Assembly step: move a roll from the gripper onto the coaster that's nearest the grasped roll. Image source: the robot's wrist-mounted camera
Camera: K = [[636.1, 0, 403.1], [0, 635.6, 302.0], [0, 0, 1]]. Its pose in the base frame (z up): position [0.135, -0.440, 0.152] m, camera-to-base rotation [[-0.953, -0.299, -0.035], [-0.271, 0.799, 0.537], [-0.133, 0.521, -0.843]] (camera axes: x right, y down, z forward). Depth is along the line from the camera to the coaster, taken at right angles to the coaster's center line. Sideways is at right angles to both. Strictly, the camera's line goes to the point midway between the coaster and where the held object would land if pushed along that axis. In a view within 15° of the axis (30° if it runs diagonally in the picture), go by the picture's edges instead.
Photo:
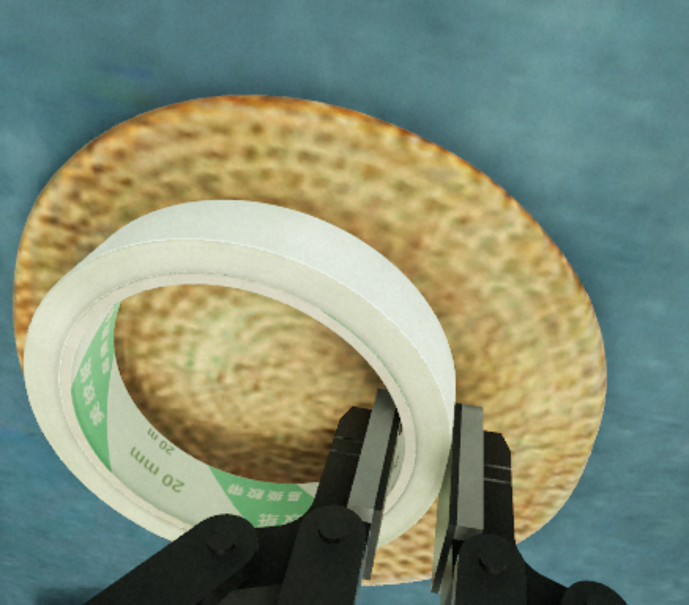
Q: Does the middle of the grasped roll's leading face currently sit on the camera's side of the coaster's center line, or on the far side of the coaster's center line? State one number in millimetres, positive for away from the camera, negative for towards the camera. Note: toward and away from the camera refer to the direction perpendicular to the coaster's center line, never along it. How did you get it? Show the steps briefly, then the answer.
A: Leading end at (261, 377), coaster at (294, 403)
Gap along the axis ≈ 4.3 mm
Pushed straight on, it lands at (266, 366)
Its miss has a component of 22.8 px towards the camera
Scale that way ≈ 2.8 px/mm
Offset = 22.8 / 2.8 = 8.1 mm
=> -8.1
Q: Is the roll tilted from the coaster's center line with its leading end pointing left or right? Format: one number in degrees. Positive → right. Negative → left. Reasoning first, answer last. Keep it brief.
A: Leading end at (261, 377)
10 mm back along its center line: (248, 402)
If it were straight, that would be at (248, 402)
The difference has a component of 0.6 px right
At about 4.18 px/mm, that's 0.6 / 4.18 = 0.1 mm
Its tail end leans asin(0.1 / 10) = 1° that way, so its leading end points left
=> -1
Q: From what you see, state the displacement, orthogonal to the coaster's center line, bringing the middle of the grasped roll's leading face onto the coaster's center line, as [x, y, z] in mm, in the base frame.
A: [-9.2, 9.7, 0.0]
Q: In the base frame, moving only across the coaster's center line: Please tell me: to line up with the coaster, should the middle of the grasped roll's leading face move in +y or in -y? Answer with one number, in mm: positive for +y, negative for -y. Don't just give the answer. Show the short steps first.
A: Move right ≈ 10.6 mm, along [-0.99, 0.16, 0.00]
Move away from the camera ≈ 8.2 mm, along [0.16, 0.99, 0.00]
y: 10.6 × 0.16 + 8.2 × 0.99 = 9.8 mm
=> 9.8
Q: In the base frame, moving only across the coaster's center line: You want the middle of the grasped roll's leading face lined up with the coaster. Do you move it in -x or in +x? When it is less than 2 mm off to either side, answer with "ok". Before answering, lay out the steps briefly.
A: Move right ≈ 10.6 mm, along [-0.99, 0.16, 0.00]
Move away from the camera ≈ 8.2 mm, along [0.16, 0.99, 0.00]
x: 10.6 × -0.99 + 8.2 × 0.16 = -9.2 mm
=> -x
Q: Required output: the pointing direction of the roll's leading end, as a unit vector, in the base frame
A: [0.02, 0.00, -1.00]
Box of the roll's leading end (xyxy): [71, 199, 455, 507]
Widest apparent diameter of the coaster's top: 612 px
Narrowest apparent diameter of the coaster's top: 461 px
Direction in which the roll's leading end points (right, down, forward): [0.12, -0.52, 0.84]
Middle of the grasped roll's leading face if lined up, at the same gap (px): (289, 414)
